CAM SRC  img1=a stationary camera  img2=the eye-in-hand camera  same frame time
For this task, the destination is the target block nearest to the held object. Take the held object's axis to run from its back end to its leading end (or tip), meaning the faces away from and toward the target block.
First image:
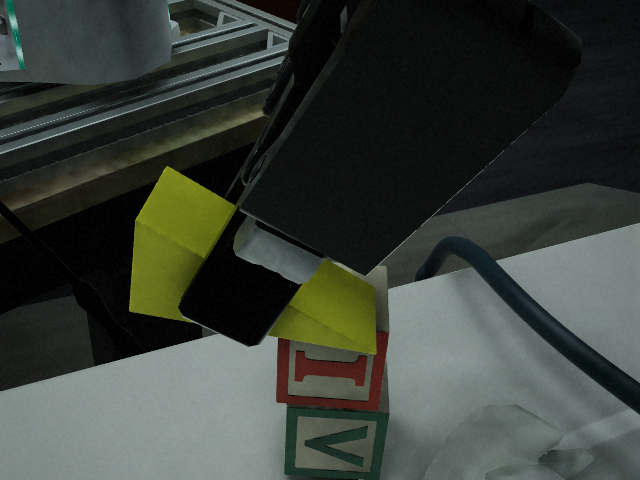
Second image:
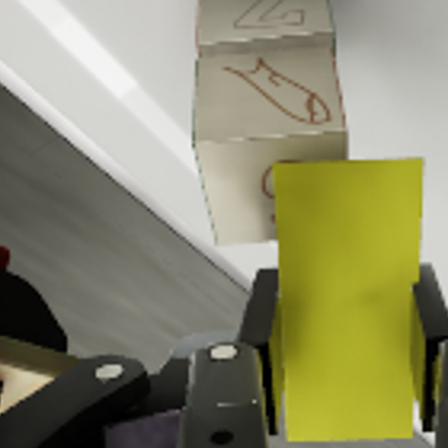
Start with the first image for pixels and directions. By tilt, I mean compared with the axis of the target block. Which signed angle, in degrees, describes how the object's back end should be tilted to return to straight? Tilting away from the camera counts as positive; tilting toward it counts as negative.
-4°
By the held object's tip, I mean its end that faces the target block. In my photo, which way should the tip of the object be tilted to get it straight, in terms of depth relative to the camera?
Away from the camera
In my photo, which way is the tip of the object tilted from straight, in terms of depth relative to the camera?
Toward the camera
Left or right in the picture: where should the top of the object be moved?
Left
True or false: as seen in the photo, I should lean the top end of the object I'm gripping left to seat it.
True
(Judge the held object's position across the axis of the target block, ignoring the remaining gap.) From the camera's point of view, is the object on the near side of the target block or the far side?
The near side.
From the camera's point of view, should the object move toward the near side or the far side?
Toward the far side.
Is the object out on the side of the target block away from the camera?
No
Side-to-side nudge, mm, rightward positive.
20 mm
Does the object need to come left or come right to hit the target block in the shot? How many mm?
Right, 20 mm
